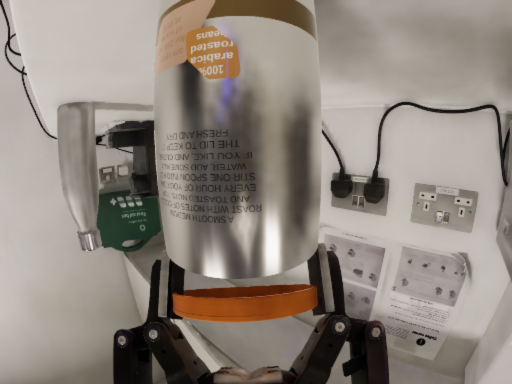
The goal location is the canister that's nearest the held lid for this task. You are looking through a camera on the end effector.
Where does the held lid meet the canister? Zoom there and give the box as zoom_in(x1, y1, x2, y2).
zoom_in(70, 114, 340, 384)
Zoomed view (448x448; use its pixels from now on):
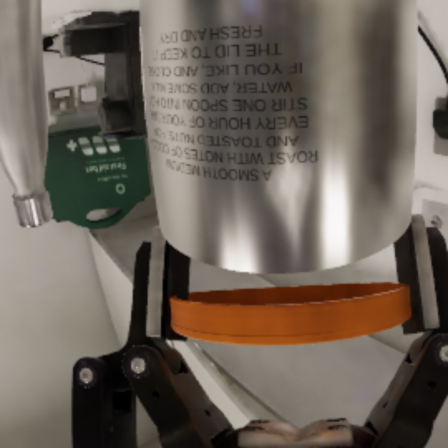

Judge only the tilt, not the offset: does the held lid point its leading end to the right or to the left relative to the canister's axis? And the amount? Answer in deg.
0 degrees

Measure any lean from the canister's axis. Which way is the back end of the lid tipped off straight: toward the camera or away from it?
The back end is tipped toward the camera.

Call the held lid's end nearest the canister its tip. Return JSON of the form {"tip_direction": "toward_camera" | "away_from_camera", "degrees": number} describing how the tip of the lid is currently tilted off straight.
{"tip_direction": "away_from_camera", "degrees": 31}

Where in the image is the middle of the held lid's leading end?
(289, 292)

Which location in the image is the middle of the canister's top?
(285, 206)

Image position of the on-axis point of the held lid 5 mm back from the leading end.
(290, 307)

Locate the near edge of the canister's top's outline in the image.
(288, 273)

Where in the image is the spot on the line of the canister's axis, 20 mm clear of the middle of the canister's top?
(287, 265)

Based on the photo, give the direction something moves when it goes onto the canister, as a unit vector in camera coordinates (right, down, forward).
[-0.02, -0.98, -0.21]

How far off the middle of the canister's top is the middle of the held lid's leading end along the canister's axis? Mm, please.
31.1 mm

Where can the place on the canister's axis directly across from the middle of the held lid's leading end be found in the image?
(289, 294)

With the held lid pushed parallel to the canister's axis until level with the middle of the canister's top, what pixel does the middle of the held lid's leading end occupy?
(285, 205)

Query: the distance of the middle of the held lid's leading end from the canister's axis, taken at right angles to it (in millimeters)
0.7
